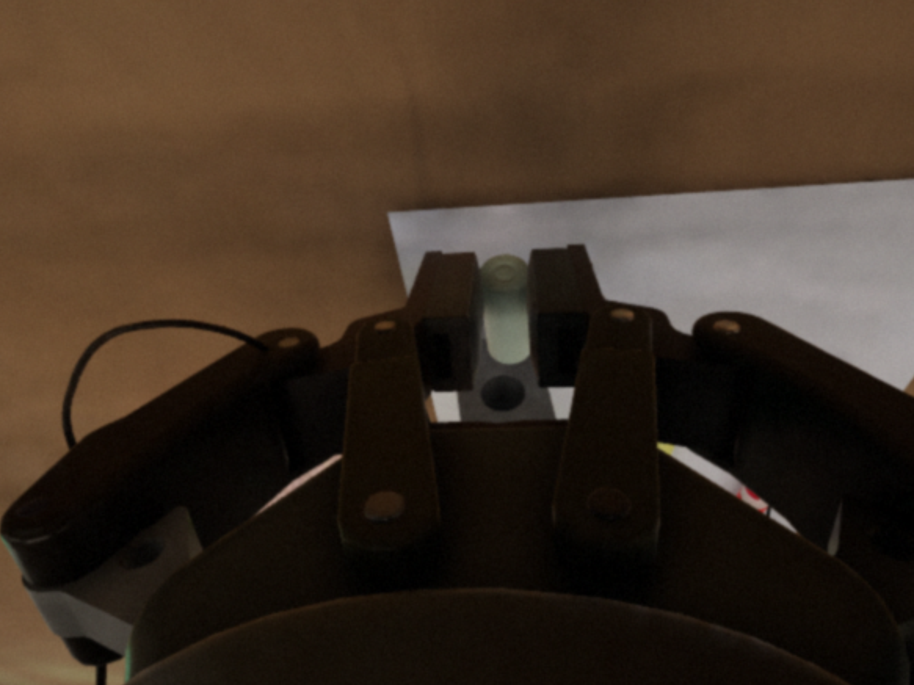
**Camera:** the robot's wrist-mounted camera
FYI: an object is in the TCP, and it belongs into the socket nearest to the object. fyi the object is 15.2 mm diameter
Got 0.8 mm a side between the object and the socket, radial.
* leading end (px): (510, 345)
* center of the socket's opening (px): (503, 392)
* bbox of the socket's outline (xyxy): [480, 375, 525, 411]
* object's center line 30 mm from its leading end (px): (505, 290)
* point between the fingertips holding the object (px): (504, 281)
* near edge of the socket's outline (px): (504, 411)
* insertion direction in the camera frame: [0.09, 0.66, 0.74]
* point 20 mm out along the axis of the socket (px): (500, 358)
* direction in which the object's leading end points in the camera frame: [0.10, 0.55, 0.83]
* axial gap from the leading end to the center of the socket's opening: 26 mm
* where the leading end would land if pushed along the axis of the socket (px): (513, 391)
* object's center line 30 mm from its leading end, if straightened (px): (506, 280)
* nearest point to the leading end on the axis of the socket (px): (499, 346)
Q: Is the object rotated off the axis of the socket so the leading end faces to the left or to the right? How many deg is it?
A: right, 1°
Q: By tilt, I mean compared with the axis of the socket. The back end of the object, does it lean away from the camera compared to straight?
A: No
